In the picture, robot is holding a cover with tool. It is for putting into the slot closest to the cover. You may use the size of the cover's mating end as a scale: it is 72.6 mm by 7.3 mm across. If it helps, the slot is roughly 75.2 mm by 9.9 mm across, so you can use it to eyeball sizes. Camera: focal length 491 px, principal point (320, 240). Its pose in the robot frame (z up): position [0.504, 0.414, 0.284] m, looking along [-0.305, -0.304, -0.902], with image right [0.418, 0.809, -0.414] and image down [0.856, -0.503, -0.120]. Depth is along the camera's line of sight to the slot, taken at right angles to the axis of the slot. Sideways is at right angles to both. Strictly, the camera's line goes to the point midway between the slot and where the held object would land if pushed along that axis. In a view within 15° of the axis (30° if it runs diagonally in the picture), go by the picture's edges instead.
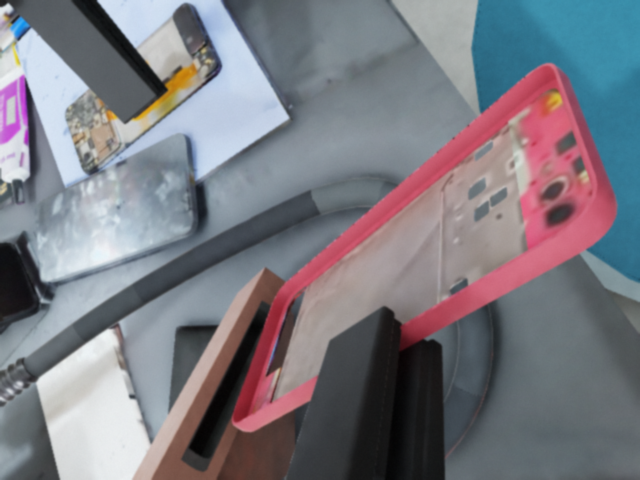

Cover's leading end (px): (261, 355)
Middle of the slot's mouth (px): (237, 375)
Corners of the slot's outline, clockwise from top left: (259, 307), (275, 318), (209, 461), (188, 448)
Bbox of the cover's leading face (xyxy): [229, 296, 286, 428]
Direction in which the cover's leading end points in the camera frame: [-0.58, 0.52, 0.63]
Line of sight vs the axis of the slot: 33°
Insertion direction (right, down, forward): [-0.57, 0.51, 0.65]
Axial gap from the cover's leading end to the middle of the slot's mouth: 16.7 mm
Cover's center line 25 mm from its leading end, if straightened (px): (292, 333)
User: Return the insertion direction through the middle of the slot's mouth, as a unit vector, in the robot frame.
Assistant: [0.00, -0.91, -0.41]
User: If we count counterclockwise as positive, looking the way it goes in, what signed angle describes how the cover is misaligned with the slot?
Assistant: 5°
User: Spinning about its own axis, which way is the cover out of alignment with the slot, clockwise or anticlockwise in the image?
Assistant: It's out anticlockwise.
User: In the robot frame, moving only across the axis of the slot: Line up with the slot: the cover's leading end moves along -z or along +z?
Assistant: +z
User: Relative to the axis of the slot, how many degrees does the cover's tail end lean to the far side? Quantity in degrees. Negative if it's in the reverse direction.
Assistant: 1
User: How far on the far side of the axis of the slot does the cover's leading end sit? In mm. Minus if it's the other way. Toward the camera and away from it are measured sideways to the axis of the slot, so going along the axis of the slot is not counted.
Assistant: 4.4
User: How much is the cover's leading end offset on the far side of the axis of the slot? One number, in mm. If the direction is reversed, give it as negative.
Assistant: 4.4
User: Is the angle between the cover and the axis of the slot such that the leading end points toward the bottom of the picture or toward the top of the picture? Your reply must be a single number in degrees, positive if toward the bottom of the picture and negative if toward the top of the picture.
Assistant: 0
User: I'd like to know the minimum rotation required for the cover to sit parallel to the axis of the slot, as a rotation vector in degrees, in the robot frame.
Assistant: [1, 0, 0]
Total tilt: 1°
